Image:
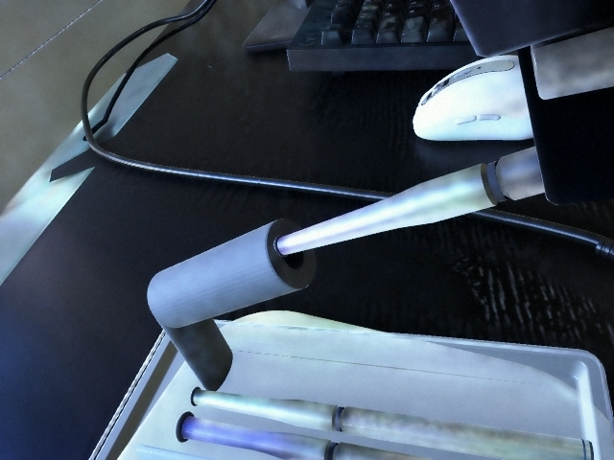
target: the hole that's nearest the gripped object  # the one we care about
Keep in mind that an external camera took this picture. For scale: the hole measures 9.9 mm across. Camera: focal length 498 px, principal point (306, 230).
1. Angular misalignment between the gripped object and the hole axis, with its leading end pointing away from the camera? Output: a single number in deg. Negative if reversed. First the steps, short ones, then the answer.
If it were straight, the gripped object would be seen about 50° from end-on
It's seen about 51° from end-on
Its back end leans 51 - 50 = 1° farther from the camera, so its leading end points closer to the camera
Answer: -1
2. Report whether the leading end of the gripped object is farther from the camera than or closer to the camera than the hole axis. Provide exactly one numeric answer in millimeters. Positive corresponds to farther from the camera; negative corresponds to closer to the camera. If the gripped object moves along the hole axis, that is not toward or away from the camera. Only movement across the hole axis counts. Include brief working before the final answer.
Leading end at (280, 246), hole at (292, 253)
Gap along the axis ≈ 4.0 mm
Pushed straight in, it lands at (270, 250)
Its miss has a component of 19.6 px closer to the camera
Scale that way ≈ 2.19 px/mm
Offset = 19.6 / 2.19 = 8.9 mm
Answer: -8.9
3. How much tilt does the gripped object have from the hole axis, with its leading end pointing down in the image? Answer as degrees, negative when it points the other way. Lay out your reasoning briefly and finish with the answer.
Leading end at (280, 246)
50 mm back along its center line: (449, 196)
If it were straight, that would be at (443, 182)
The difference has a component of 15.7 px down in the image
At about 4.51 px/mm, that's 15.7 / 4.51 = 3.5 mm
Its back end leans asin(3.5 / 50) = 4° that way, so its leading end points up in the image
Answer: -4
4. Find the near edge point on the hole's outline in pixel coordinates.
(282, 257)
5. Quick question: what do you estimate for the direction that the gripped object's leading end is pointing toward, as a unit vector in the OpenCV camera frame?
[-0.78, 0.24, 0.57]
